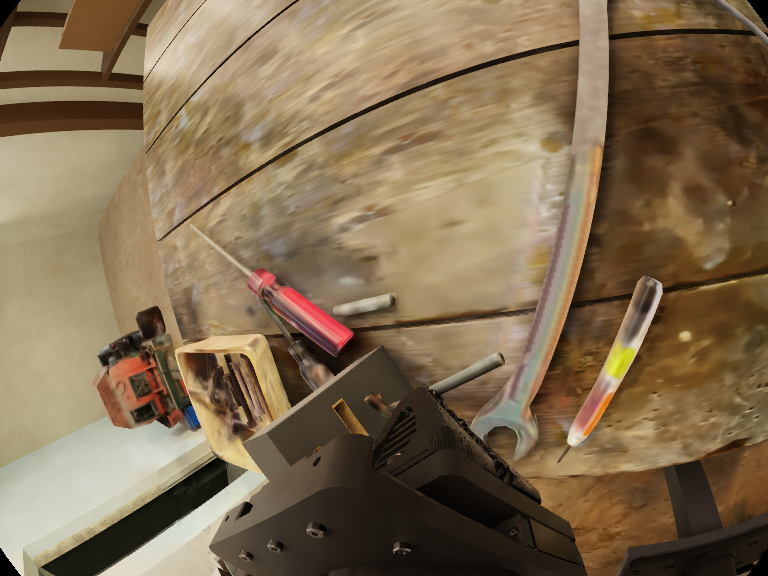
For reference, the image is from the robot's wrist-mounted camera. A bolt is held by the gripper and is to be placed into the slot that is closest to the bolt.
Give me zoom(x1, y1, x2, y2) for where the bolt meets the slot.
zoom(260, 200, 580, 520)
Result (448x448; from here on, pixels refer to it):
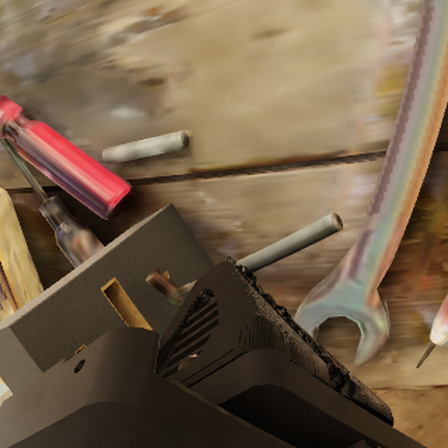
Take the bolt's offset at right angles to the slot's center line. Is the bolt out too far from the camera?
Yes
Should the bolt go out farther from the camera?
No
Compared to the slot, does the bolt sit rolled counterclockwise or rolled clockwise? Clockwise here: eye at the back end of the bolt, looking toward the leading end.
Counterclockwise
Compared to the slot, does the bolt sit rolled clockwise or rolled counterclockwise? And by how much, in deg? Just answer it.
15° counterclockwise
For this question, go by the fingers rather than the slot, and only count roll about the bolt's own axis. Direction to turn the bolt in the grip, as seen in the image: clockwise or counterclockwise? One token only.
counterclockwise
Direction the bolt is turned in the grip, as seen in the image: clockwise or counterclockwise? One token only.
clockwise
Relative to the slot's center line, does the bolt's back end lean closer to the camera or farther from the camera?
Closer
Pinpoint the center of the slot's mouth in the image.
[130, 314]
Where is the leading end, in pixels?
[172, 298]
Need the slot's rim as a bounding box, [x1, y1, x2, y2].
[102, 280, 156, 348]
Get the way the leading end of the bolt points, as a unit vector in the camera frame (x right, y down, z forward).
[-0.59, 0.52, 0.61]
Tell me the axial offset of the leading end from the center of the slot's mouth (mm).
18.6
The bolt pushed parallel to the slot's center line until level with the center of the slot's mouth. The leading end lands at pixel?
[142, 310]
